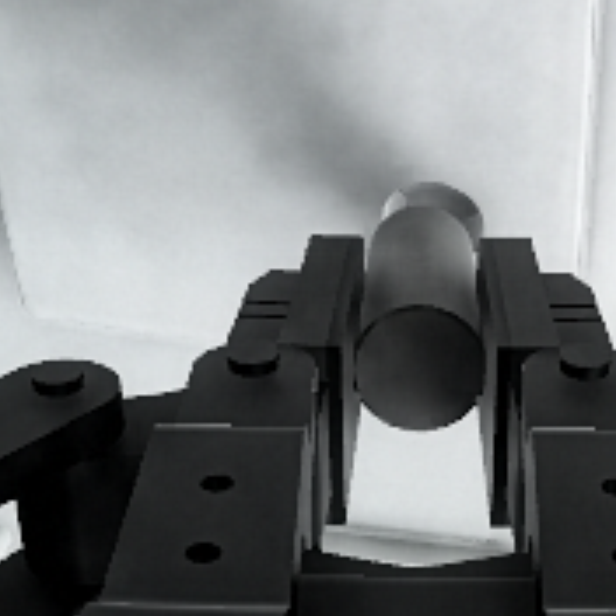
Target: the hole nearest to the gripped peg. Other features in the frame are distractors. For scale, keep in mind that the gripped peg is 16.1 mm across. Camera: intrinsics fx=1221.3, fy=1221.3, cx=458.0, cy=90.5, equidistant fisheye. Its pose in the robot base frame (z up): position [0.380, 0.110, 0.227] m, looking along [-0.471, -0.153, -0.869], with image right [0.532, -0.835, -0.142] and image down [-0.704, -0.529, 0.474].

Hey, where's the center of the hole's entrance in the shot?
(432, 225)
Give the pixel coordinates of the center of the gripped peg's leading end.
(420, 254)
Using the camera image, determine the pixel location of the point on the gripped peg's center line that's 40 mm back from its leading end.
(419, 343)
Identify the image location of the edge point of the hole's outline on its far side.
(421, 264)
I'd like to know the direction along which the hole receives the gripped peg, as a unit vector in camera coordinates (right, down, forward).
[0.14, -0.47, 0.87]
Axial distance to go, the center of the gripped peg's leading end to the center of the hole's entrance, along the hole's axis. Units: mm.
12.0 mm
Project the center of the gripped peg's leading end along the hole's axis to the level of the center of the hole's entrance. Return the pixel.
(433, 211)
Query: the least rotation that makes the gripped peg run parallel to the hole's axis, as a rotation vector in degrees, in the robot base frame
[3, -22, 0]
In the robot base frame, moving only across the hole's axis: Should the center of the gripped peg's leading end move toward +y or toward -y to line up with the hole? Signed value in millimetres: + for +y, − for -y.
-1.4
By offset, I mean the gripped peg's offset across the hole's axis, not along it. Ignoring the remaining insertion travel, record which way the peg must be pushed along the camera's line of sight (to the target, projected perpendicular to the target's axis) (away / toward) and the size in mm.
Away, 2.7 mm
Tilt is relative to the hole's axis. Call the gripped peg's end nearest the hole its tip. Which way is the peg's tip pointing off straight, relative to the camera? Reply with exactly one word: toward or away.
away
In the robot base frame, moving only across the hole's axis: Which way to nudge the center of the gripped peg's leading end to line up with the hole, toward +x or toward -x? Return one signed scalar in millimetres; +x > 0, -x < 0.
-2.4
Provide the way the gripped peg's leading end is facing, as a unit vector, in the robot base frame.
[-0.38, -0.05, -0.92]
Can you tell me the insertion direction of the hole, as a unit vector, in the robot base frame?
[0.00, 0.00, -1.00]
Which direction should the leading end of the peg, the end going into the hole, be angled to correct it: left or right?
right
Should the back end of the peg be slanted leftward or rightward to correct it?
It should be slanted leftward.
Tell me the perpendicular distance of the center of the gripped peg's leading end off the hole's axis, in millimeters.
2.8 mm
